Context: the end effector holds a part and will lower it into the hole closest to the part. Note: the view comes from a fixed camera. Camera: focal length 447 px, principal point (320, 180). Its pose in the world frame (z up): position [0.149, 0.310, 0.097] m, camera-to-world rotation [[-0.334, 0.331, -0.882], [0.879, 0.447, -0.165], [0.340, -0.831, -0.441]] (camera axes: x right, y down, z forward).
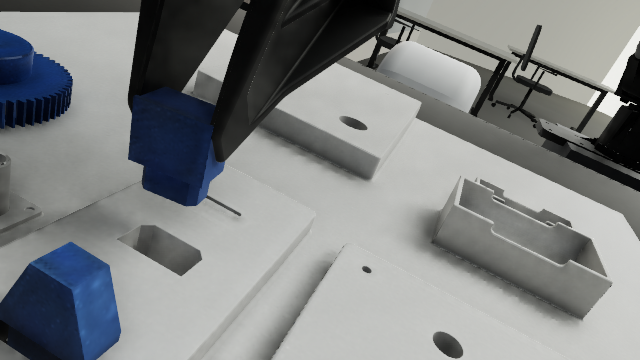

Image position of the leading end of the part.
(172, 191)
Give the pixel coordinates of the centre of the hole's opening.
(163, 246)
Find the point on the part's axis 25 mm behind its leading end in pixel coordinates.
(185, 107)
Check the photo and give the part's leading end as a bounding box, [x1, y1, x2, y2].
[142, 175, 206, 206]
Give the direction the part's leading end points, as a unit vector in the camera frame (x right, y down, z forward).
[-0.28, 0.84, 0.47]
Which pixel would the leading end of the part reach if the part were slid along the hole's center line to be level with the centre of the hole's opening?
(164, 225)
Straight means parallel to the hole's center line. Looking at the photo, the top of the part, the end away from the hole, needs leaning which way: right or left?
right
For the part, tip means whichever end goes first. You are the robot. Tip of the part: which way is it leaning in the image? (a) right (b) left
a
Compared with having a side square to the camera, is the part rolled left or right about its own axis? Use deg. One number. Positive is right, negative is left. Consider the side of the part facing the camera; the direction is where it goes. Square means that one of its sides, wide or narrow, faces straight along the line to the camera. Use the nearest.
-27
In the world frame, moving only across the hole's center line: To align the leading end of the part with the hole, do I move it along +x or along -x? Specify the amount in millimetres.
+x, 7.6 mm
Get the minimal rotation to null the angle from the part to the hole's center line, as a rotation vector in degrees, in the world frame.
[-3, -2, 0]
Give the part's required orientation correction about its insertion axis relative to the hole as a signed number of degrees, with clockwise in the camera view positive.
5°
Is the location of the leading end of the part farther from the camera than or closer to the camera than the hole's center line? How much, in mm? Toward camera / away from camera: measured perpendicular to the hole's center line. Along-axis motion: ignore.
farther, 9.3 mm
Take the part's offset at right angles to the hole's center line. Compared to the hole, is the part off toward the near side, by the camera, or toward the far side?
Toward the far side, 9.3 mm.
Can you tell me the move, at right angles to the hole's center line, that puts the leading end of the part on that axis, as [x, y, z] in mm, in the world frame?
[7.6, 5.5, 0.0]
